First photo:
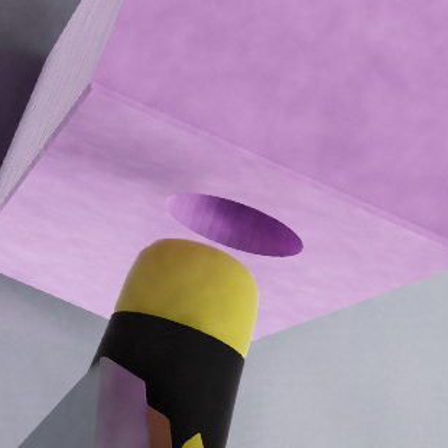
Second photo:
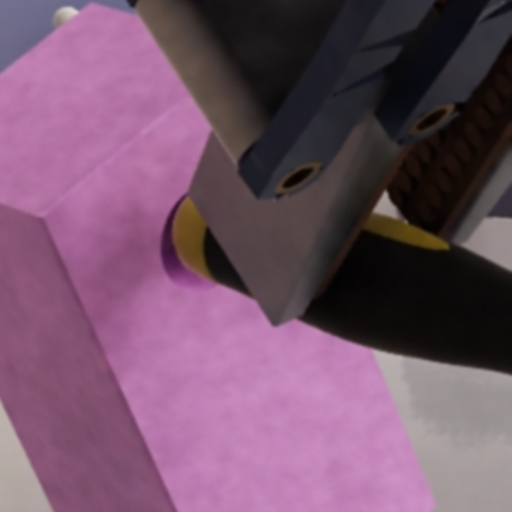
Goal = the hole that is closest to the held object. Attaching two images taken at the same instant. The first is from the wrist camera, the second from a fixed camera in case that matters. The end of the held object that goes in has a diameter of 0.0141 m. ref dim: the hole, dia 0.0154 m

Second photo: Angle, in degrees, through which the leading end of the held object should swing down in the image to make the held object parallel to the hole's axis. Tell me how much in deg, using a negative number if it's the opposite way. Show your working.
Leading end at (197, 223)
50 mm back along its center line: (457, 307)
If it were straight, that would be at (454, 311)
The difference has a component of 4.0 px up in the image
At about 8.02 px/mm, that's 4.0 / 8.02 = 0.5 mm
Its tail end leans asin(0.5 / 50) = 1° that way, so its leading end points down in the image
Answer: -1
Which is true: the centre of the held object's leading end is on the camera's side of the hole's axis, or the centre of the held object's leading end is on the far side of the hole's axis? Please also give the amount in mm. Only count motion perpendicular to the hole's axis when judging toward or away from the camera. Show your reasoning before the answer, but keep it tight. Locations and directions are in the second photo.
The second photo: leading end at (197, 223), hole at (204, 237)
The first photo: leading end at (205, 251), hole at (233, 225)
Let g be the gap along the axis, d the offset away from the second photo's camera, and s the offset downward in the second photo
s ≈ -1.5 mm
In the second photo it looks -1.5 mm out along the axis: 0.68 g + 0.74 d = -1.5
In the first photo it looks 3.3 mm out along the axis: 0.95 g + 0.28 d + 0.13 s = 3.3
Solving: g = 5.9 mm, d = -7.4 mm
Answer: Camera's side, 7.4 mm
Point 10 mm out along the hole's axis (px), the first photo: (204, 313)
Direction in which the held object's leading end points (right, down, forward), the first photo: [0.33, -0.85, 0.41]
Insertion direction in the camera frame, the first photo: [0.34, -0.85, 0.41]
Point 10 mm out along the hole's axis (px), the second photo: (251, 254)
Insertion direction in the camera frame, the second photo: [-0.59, -0.19, 0.78]
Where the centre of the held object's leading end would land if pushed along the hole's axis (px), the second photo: (169, 214)
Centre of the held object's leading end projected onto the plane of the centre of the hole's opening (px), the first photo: (223, 198)
